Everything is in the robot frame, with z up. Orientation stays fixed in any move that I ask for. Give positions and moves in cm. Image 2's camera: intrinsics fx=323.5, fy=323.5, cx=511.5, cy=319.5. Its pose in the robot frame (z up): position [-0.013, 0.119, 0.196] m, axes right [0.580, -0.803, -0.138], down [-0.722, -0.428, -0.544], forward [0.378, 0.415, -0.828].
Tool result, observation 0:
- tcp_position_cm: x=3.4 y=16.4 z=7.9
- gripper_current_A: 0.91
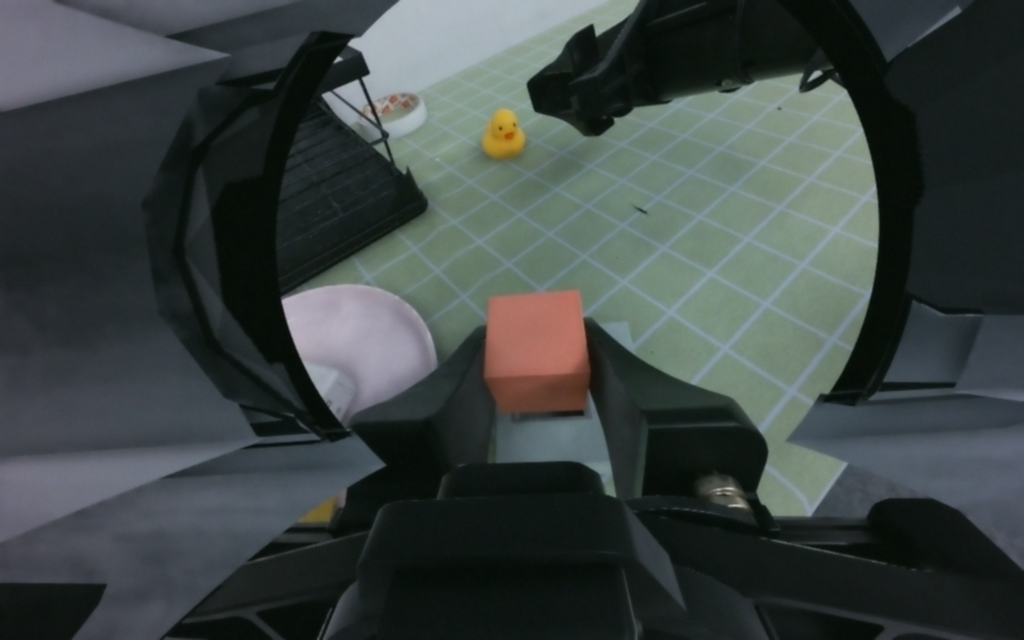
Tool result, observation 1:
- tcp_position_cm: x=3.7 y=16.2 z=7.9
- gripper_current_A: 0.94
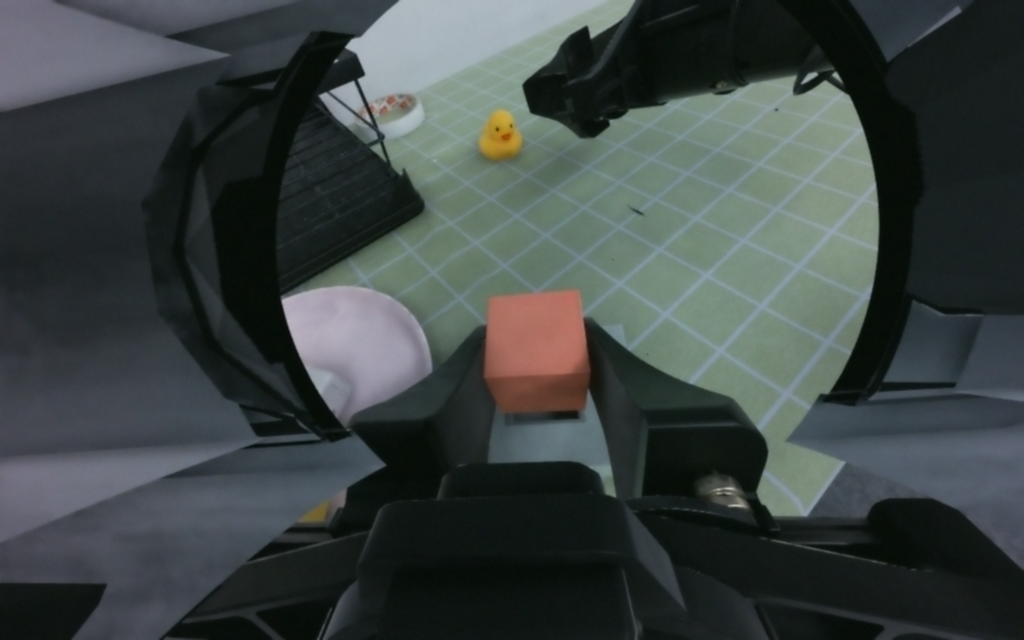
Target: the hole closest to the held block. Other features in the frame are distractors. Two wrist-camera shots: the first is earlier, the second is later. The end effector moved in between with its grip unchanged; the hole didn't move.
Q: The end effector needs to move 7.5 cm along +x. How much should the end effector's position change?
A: x=7.5 y=0.0 z=0.0
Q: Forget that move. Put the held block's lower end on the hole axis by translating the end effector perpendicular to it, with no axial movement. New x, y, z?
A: x=4.1 y=16.5 z=7.9
